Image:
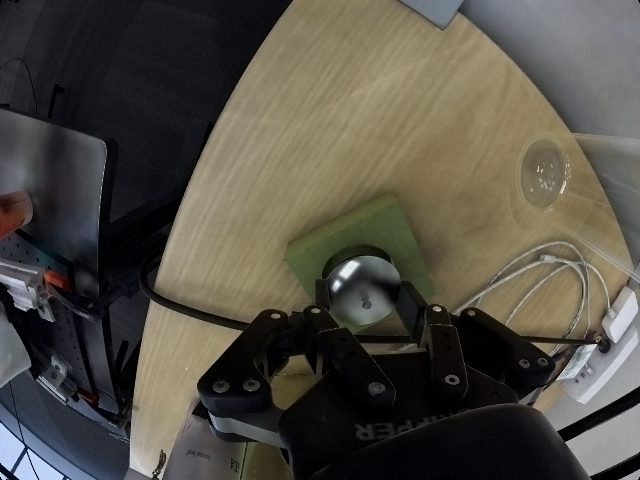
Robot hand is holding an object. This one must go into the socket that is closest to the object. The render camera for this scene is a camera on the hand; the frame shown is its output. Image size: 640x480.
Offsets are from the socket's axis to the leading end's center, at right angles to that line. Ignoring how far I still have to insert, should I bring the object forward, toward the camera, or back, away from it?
I should bring it back.

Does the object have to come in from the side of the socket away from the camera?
No

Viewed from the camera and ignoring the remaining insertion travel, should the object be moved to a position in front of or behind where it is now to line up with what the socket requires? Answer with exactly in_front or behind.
behind
